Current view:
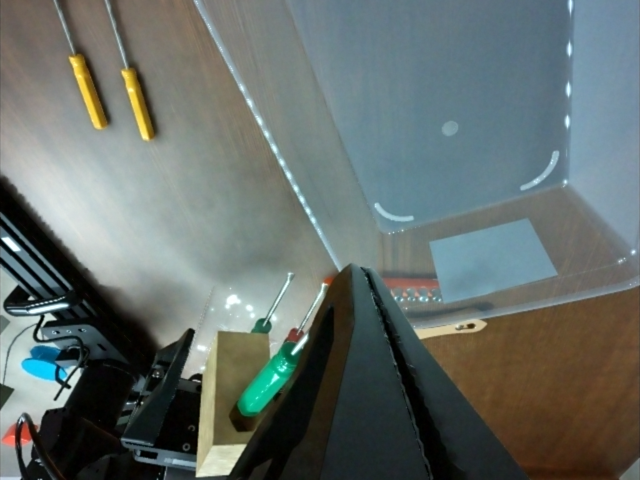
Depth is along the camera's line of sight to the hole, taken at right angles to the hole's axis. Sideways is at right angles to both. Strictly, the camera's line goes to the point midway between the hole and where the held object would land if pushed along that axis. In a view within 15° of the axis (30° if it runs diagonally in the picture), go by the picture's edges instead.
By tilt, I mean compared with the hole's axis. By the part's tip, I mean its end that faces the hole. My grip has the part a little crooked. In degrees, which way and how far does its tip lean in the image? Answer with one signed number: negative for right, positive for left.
5.0°
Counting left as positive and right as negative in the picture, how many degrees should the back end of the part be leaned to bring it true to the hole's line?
5.0°
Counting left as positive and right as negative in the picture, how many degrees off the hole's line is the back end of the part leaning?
-5.0°
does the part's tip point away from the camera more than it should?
no
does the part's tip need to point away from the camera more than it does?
yes
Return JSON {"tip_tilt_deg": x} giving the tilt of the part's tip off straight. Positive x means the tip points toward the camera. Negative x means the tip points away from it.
{"tip_tilt_deg": 4.4}
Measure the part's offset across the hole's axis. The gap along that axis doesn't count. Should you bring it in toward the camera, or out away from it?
In toward the camera
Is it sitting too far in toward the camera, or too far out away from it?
Too far out away from it
